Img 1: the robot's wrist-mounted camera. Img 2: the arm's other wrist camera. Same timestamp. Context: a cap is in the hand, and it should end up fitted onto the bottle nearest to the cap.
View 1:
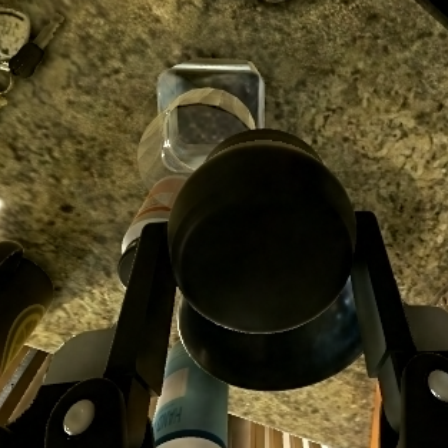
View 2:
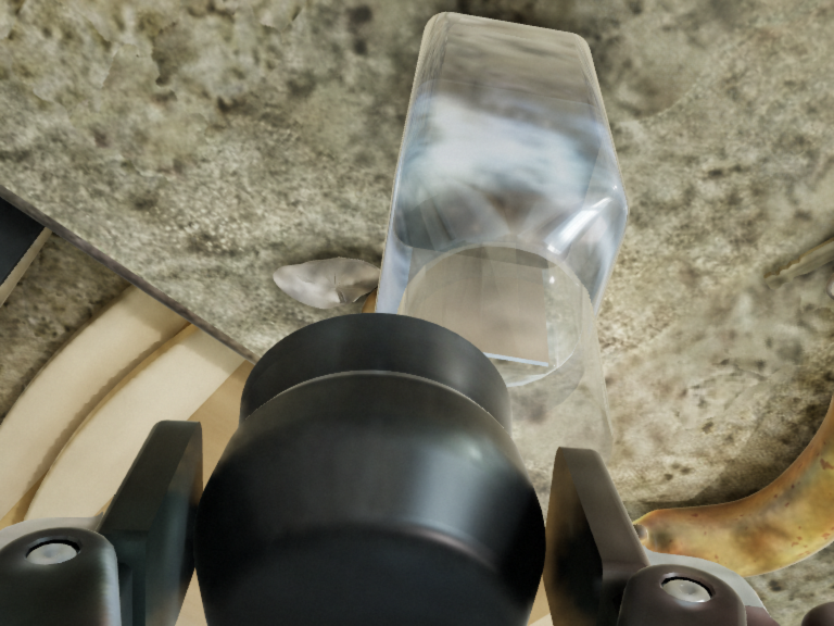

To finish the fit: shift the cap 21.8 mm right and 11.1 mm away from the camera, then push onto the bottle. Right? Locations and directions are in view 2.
Not yet. Tilt the cap's tail end 4° left, pivoting on its leading end. Then make that move, and slide it straight on.

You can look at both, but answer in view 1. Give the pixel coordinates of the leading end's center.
(263, 191)

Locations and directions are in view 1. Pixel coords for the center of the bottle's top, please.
(200, 163)

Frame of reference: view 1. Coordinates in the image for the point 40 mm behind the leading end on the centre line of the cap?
(263, 261)

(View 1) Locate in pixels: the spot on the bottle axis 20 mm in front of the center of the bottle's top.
(193, 186)

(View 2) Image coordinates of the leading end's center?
(376, 420)

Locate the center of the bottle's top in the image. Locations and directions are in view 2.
(494, 452)

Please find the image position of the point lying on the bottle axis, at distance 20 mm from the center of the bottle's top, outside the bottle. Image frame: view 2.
(494, 536)

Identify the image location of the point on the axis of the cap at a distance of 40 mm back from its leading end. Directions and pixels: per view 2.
(367, 618)

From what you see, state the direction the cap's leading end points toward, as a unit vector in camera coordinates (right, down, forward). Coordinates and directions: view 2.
[0.00, -0.59, 0.81]

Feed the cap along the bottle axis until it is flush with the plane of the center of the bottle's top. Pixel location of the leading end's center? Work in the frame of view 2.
(380, 399)

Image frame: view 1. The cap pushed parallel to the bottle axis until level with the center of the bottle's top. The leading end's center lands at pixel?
(262, 185)
